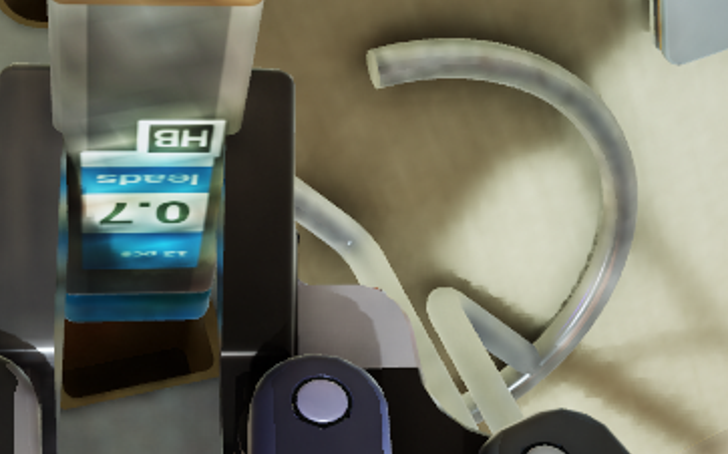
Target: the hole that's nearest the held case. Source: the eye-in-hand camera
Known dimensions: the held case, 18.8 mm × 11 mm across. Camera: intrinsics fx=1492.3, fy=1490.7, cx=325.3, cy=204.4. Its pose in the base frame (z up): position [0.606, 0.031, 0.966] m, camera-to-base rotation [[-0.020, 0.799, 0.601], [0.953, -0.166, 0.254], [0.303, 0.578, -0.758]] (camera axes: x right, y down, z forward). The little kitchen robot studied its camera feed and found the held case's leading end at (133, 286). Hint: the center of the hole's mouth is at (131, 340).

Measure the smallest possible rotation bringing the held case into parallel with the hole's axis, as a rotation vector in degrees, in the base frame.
[0, -2, -1]

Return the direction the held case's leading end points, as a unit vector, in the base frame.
[0.90, 0.01, -0.44]

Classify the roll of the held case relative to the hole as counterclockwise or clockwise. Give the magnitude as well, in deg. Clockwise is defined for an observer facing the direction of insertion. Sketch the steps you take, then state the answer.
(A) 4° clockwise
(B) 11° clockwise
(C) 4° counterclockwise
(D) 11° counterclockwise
Across its leading end, its midline runs from (61, 288) to (205, 285)
Matched to the hole, that would run from (62, 300) to (203, 272)
So it's rolled about 11° clockwise
So: B

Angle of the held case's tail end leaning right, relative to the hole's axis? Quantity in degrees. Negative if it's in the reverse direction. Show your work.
Leading end at (133, 286)
50 mm back along its center line: (147, 83)
If it were straight, that would be at (150, 70)
The difference has a component of 2.7 px left
At about 10.01 px/mm, that's 2.7 / 10.01 = 0.3 mm
Its tail end leans asin(0.3 / 50) = 0° that way
So: 0

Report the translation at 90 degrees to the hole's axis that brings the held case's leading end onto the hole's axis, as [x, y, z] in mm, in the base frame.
[-0.6, 0.7, -1.3]

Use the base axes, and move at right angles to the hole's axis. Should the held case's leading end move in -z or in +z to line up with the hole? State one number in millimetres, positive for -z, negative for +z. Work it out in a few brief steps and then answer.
Move right ≈ 0.3 mm, along [0.12, 0.96, 0.25]
Move away from the camera ≈ 1.6 mm, along [-0.40, 0.28, -0.87]
z: 0.3 × 0.25 + 1.6 × -0.87 = -1.3 mm
So: 1.3

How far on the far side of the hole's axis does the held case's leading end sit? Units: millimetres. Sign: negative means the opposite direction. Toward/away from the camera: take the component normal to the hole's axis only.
-1.6

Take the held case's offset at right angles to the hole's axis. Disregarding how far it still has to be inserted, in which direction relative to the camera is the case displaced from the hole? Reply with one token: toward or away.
toward

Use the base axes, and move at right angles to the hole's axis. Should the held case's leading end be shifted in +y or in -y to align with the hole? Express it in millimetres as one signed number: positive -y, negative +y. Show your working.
Move right ≈ 0.3 mm, along [0.12, 0.96, 0.25]
Move away from the camera ≈ 1.6 mm, along [-0.40, 0.28, -0.87]
y: 0.3 × 0.96 + 1.6 × 0.28 = 0.7 mm
So: -0.7

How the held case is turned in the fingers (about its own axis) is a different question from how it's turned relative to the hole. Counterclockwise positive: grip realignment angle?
-2°

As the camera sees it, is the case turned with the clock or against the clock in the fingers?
against

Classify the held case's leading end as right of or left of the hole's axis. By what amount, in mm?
left, 0.3 mm

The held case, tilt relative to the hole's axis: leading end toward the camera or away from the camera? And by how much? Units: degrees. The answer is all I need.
away, 2°

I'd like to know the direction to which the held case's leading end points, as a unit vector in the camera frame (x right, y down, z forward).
[-0.14, 0.46, 0.88]

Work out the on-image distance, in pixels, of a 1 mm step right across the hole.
7.1

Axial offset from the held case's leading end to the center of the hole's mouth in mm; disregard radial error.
20.8 mm

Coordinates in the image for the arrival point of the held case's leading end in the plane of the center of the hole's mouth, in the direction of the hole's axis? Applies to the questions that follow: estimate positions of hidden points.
(128, 350)

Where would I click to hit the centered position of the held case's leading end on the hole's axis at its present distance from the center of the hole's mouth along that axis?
(137, 276)
